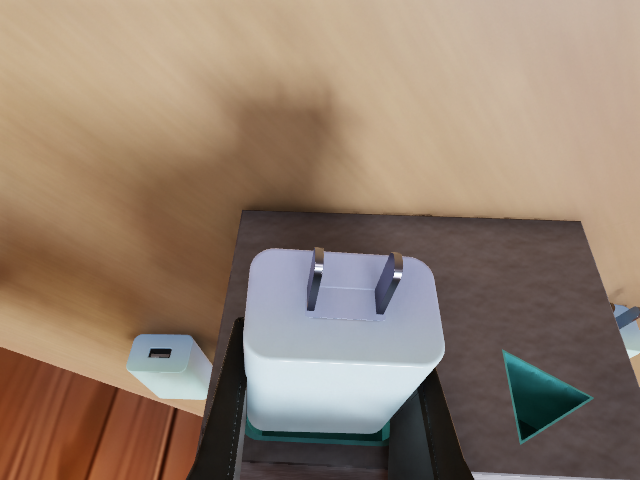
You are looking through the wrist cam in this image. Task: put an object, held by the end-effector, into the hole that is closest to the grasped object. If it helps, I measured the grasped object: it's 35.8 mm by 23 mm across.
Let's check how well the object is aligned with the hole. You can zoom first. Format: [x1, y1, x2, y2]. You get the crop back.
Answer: [140, 150, 470, 480]
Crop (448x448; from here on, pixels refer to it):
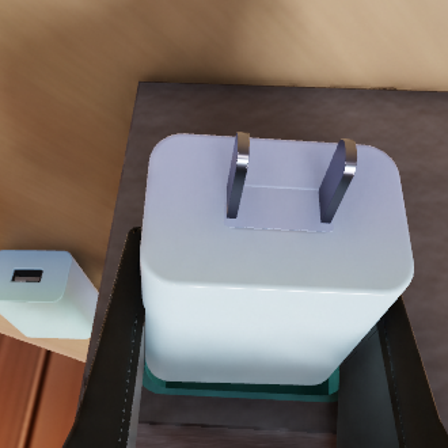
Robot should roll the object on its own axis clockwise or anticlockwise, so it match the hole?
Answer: clockwise
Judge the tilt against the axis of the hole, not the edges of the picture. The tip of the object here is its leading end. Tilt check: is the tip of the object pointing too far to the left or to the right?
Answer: left
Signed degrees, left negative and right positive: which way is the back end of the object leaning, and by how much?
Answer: +7°
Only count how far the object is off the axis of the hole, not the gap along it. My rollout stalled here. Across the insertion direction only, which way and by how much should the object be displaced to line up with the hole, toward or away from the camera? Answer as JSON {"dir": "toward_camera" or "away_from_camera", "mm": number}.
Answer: {"dir": "away_from_camera", "mm": 3.8}
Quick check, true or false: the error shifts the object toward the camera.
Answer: True
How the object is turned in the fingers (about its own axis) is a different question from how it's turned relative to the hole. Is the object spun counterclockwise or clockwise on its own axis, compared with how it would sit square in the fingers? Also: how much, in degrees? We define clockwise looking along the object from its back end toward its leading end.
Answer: 1° clockwise
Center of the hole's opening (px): x=247, y=319
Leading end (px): x=240, y=322
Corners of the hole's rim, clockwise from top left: x=158, y=252, x=343, y=260, x=349, y=397, x=140, y=386
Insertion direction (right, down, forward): [0.01, 0.59, 0.81]
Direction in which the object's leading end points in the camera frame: [-0.11, 0.58, 0.81]
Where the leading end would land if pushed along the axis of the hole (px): x=241, y=338
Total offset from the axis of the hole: 4.0 mm
